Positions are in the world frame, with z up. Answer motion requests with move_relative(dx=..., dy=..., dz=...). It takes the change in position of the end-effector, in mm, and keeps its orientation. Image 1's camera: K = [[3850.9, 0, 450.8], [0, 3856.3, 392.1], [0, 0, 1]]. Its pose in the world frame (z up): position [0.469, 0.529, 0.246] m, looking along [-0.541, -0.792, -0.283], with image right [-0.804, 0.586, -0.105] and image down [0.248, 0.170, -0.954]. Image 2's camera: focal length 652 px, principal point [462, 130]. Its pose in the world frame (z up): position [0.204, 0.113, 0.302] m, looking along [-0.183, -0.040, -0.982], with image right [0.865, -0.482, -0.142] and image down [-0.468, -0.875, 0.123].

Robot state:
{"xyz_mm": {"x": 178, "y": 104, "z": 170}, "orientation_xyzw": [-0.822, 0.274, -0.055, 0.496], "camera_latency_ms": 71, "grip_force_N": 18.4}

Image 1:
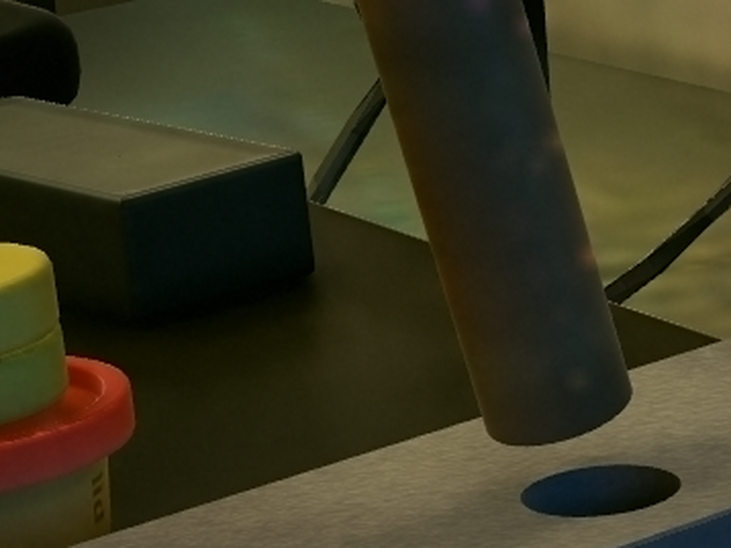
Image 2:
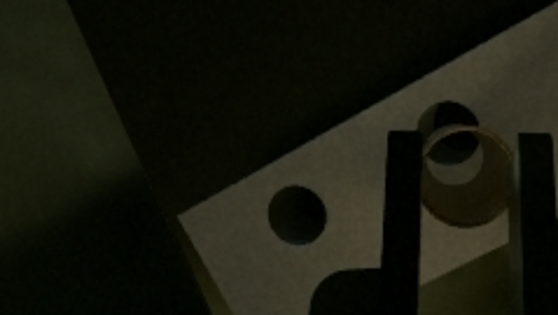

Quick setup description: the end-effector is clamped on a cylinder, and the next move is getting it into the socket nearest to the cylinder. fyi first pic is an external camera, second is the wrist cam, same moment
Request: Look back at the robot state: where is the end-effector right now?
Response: {"x": 178, "y": 104, "z": 170}
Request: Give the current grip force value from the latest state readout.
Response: 18.4 N
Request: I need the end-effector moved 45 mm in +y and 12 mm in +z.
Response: move_relative(dx=0, dy=45, dz=12)
